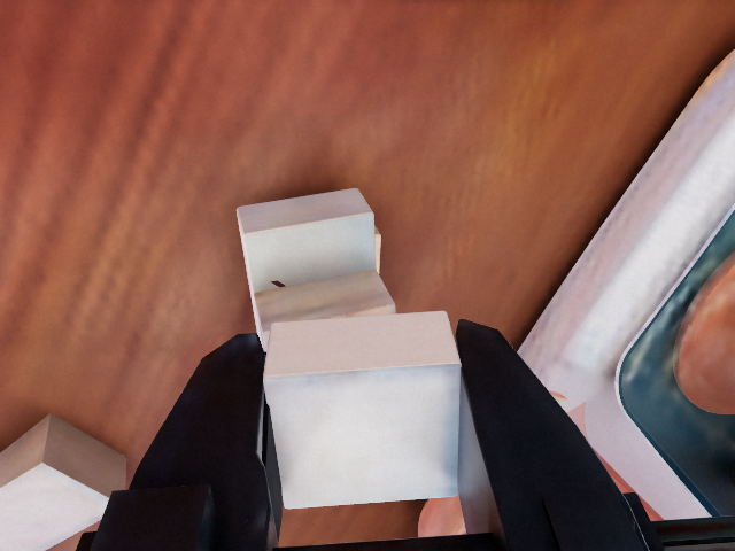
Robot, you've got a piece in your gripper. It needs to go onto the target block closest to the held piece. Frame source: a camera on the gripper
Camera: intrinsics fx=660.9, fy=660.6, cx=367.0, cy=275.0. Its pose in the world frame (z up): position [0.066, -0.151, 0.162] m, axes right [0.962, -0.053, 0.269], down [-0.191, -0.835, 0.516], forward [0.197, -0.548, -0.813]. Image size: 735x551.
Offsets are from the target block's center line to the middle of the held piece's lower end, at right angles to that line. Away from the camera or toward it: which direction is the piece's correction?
Away from the camera.
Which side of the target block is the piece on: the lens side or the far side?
the lens side
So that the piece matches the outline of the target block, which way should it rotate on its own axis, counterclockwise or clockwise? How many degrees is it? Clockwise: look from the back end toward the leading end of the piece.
1° counterclockwise
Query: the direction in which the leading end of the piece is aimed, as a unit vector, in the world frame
[0.22, -0.06, -0.97]
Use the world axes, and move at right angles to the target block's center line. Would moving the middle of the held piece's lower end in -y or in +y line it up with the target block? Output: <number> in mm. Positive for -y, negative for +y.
18.7
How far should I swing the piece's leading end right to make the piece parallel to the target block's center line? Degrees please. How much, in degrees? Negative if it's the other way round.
-12
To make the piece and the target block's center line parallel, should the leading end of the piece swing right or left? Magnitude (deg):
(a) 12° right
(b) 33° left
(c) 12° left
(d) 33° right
c
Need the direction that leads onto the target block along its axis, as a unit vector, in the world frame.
[0.00, 0.00, -1.00]
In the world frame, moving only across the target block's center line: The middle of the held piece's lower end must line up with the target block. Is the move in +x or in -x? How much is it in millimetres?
0.3 mm -x
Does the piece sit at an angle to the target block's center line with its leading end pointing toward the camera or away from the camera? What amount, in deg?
6° away
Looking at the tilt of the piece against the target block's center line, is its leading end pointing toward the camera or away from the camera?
Away
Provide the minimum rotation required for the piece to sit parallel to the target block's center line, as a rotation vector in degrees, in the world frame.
[3, 13, 0]
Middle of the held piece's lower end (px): (363, 381)
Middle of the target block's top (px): (335, 366)
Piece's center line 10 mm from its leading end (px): (365, 419)
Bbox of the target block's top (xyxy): [261, 303, 399, 426]
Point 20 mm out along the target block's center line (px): (357, 427)
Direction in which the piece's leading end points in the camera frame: [-0.05, -0.50, 0.87]
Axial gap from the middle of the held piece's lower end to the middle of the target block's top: 27.1 mm
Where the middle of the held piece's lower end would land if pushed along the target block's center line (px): (330, 301)
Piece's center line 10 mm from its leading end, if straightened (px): (378, 419)
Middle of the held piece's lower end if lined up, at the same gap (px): (367, 452)
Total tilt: 13°
